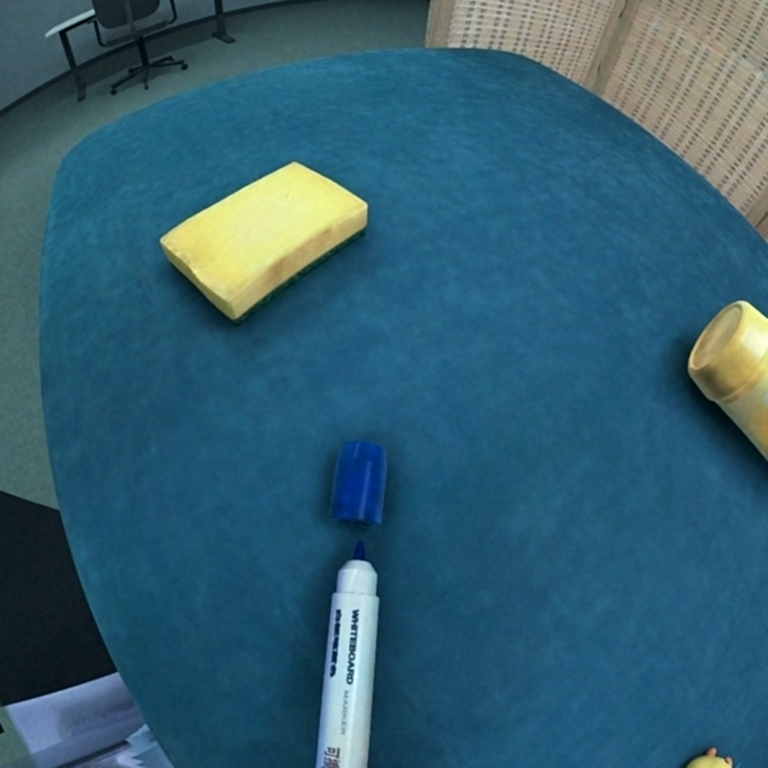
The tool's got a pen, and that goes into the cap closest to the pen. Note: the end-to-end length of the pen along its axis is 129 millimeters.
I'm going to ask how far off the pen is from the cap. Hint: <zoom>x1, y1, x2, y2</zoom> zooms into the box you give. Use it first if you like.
<zoom>300, 490, 430, 620</zoom>
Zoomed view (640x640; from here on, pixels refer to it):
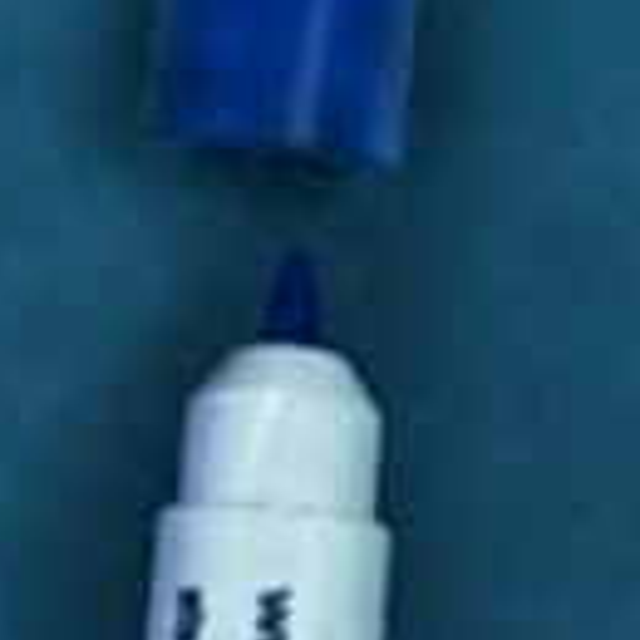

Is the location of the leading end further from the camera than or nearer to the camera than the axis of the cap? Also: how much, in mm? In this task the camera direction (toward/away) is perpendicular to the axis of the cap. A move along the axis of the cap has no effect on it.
Hard to tell from this view: probably between 8.0 mm nearer and 10.0 mm further. A closer look or another angle would help.

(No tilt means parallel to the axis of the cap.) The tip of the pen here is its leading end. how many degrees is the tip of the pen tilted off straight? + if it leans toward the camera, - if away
-14.9°

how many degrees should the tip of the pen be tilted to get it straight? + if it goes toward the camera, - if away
+14.9°
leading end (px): (298, 254)
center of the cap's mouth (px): (269, 158)
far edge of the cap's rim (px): (269, 165)
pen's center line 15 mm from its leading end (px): (281, 453)
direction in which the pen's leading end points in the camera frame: [0.06, -0.76, 0.65]
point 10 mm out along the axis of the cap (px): (253, 288)
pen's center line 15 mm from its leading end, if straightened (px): (275, 456)
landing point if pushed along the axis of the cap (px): (309, 158)
